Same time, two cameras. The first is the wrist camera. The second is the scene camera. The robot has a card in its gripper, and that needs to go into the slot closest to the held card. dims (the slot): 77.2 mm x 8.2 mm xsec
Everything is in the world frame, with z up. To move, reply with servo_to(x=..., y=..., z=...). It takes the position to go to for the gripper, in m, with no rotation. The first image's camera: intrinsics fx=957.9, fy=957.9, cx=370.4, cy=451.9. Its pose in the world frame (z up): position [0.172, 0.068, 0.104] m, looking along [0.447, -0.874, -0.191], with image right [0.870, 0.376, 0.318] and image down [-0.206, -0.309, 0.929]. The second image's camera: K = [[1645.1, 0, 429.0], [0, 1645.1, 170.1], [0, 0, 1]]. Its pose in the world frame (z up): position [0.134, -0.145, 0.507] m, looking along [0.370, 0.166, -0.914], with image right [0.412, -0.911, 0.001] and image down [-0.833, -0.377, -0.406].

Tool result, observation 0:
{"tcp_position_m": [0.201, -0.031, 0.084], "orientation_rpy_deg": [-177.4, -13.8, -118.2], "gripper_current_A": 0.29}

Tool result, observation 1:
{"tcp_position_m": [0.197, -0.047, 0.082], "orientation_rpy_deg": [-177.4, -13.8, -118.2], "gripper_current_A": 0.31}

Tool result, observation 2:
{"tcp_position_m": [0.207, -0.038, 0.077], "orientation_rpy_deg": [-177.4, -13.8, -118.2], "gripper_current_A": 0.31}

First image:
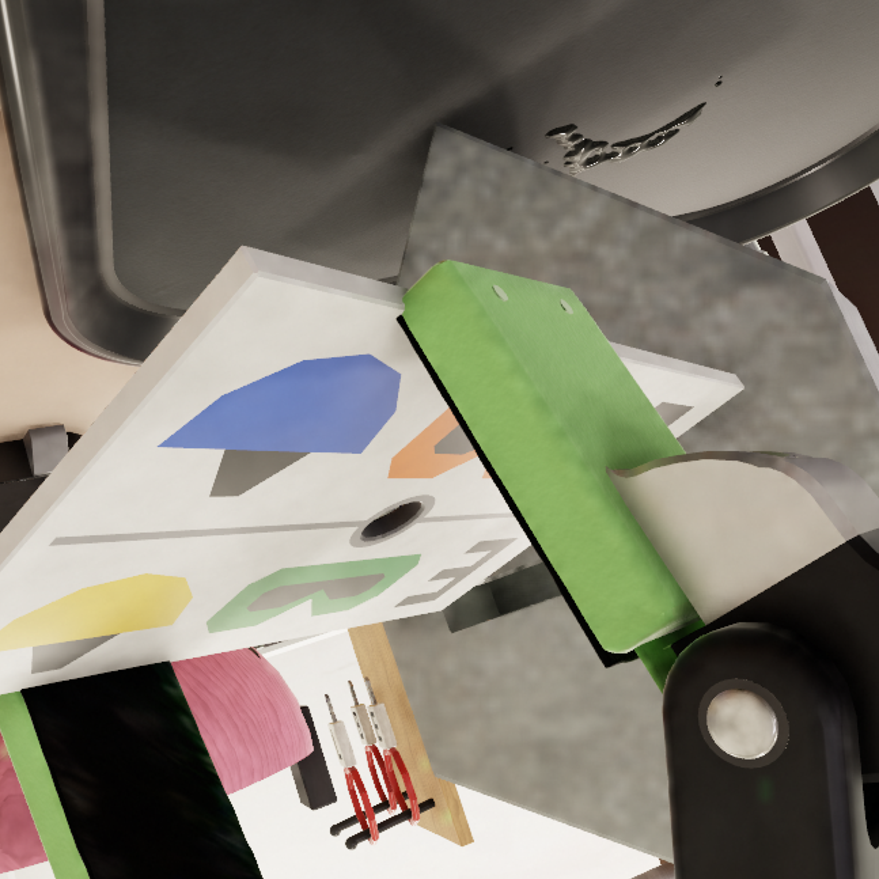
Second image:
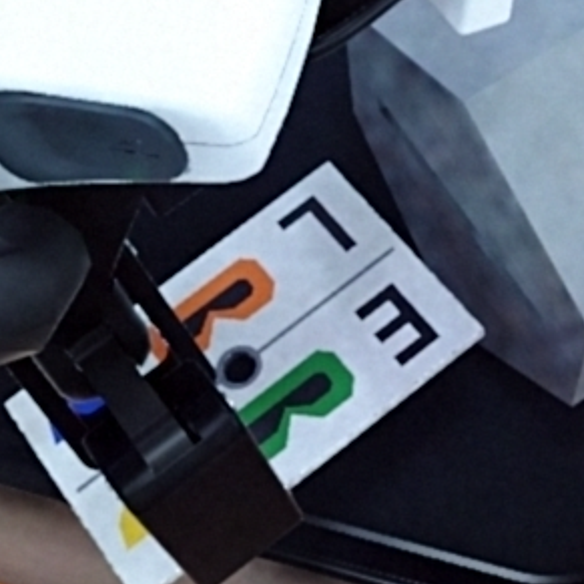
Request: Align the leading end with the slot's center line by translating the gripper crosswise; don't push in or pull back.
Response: servo_to(x=0.205, y=-0.041, z=0.088)
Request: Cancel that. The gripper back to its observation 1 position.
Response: servo_to(x=0.197, y=-0.047, z=0.082)
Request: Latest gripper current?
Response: 0.31 A
